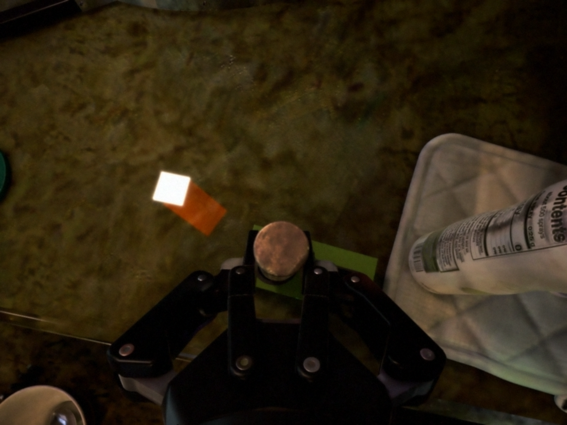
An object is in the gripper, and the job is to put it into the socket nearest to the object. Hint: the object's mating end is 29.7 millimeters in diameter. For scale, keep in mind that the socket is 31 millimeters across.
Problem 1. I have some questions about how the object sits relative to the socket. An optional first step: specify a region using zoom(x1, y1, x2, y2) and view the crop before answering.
zoom(240, 210, 340, 310)
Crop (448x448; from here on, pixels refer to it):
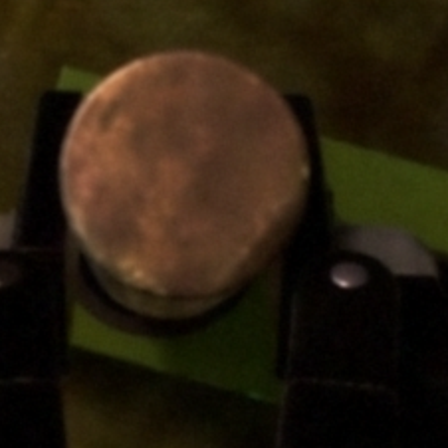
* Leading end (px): (170, 229)
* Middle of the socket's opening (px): (158, 228)
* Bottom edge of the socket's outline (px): (158, 321)
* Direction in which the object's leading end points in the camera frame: [-0.03, 0.23, 0.97]
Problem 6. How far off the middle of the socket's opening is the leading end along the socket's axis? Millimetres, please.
Can't tell exactly when looking along the axis: about 0 to 22 mm. A side view would settle it.
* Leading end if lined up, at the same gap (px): (158, 226)
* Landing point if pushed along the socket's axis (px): (170, 230)
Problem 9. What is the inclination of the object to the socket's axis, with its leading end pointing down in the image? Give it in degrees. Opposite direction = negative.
0
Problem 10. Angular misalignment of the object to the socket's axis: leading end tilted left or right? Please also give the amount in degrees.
Left, 1°
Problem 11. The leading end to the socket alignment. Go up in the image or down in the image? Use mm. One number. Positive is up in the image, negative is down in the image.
+0.4
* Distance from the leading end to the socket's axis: 2.1 mm
